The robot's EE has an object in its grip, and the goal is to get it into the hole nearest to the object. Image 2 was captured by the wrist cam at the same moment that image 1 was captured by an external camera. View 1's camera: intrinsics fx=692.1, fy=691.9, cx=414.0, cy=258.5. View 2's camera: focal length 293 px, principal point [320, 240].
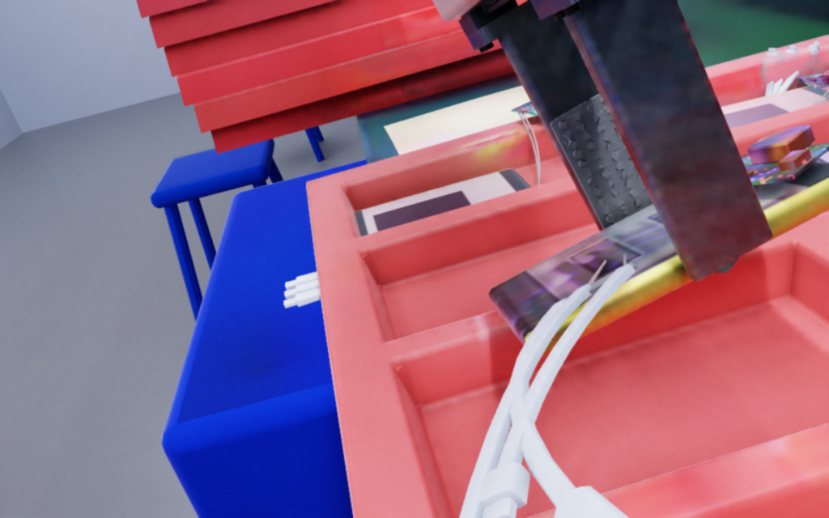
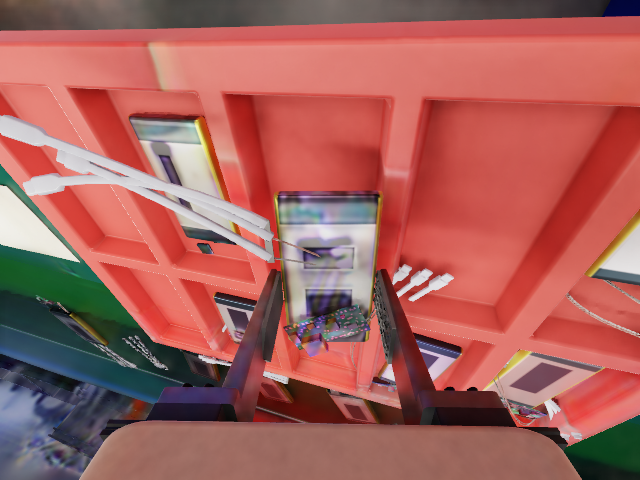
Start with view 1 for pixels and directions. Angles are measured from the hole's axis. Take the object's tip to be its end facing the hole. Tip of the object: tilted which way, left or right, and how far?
17° to the right

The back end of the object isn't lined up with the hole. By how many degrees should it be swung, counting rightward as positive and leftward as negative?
+17°

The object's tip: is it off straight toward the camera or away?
Toward, by 8°.

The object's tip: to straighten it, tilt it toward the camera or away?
Away, by 8°.

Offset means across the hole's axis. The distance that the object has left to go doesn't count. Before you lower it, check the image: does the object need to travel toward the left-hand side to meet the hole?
Yes

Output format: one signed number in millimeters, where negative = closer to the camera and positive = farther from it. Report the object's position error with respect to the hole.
22.3
